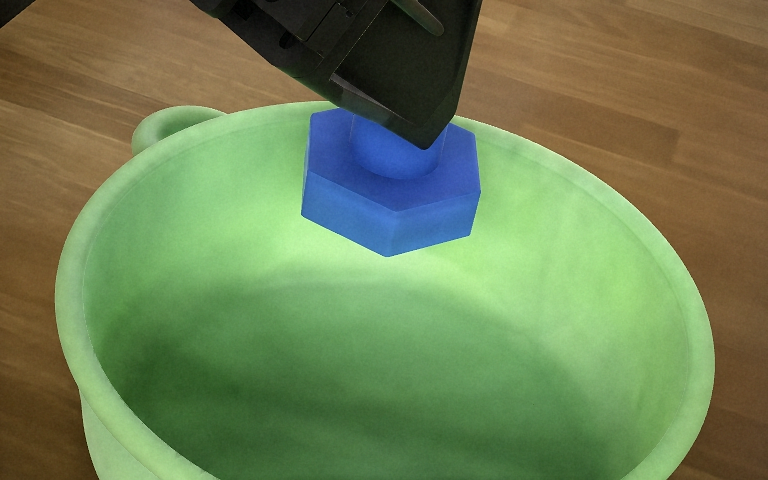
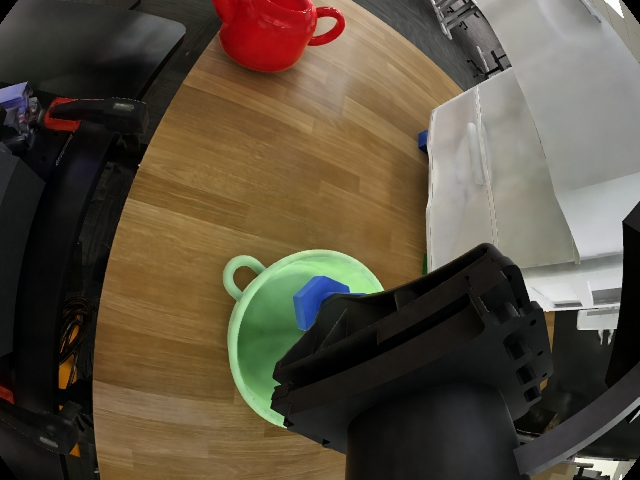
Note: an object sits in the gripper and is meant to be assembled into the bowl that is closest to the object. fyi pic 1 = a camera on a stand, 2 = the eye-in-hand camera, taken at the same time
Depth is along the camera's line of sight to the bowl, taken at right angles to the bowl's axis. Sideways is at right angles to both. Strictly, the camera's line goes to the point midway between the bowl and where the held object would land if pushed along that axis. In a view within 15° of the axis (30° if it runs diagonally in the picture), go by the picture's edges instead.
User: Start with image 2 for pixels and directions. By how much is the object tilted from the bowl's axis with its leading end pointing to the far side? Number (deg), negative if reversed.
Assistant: -1
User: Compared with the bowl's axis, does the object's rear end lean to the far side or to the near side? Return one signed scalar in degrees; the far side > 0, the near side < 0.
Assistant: 1
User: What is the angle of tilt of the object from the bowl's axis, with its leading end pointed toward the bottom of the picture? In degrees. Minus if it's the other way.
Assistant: 0
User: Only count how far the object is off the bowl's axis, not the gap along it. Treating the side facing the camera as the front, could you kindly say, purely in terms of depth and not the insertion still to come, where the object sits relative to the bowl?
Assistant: In front of it
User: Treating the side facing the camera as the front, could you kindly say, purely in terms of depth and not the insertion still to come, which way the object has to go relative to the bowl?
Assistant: Toward the back
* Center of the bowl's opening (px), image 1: x=390, y=283
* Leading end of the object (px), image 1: x=385, y=196
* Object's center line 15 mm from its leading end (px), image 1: x=394, y=149
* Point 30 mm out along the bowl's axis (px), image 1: x=409, y=183
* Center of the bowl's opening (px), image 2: x=326, y=345
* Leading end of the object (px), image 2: x=319, y=306
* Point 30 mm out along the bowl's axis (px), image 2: x=348, y=352
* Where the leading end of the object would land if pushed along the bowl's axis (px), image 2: x=318, y=306
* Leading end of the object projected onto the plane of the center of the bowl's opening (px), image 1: x=385, y=198
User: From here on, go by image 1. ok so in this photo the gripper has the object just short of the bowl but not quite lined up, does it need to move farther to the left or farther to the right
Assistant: farther to the right
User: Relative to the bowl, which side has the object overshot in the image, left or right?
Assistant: Left
